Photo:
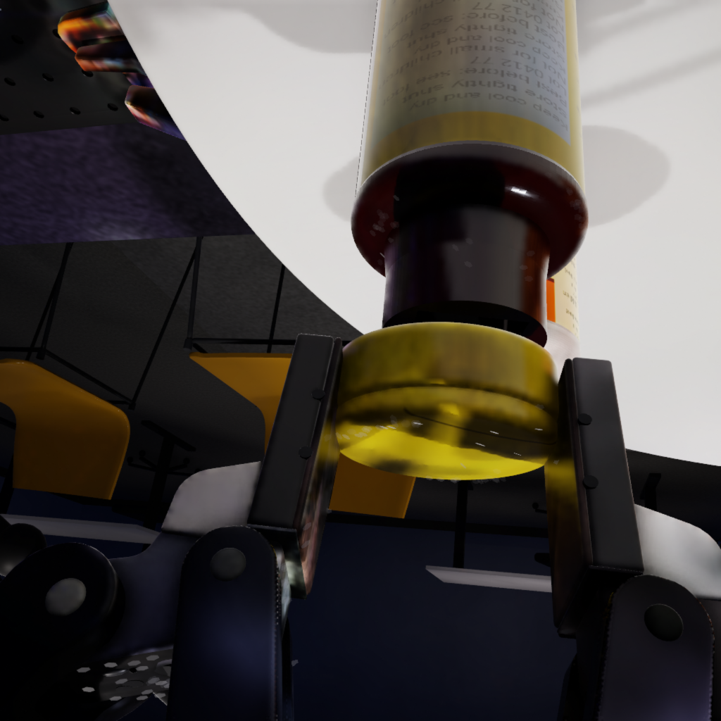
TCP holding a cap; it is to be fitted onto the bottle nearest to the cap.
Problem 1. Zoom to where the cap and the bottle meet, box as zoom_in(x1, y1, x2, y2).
zoom_in(290, 190, 670, 570)
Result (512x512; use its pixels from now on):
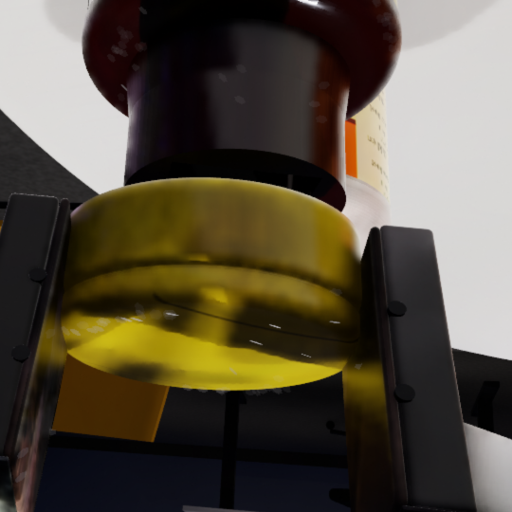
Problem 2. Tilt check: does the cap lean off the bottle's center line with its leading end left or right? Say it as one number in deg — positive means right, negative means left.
-0.3
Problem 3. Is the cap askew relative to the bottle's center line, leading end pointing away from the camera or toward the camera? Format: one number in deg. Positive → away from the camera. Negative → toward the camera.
1.1
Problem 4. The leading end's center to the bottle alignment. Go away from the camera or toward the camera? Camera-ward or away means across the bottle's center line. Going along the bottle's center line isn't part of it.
Away
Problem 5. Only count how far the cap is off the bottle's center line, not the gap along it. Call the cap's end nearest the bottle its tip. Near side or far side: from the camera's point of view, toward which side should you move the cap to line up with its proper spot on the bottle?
Far side
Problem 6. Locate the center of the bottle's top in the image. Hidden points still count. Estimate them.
(232, 201)
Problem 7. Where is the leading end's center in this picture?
(208, 246)
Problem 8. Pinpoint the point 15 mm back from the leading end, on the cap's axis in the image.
(204, 352)
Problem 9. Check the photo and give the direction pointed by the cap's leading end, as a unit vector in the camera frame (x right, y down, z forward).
[0.09, -0.91, 0.41]
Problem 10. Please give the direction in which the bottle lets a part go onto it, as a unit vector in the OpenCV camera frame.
[0.09, -0.92, 0.39]
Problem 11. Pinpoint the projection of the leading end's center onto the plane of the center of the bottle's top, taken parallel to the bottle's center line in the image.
(211, 175)
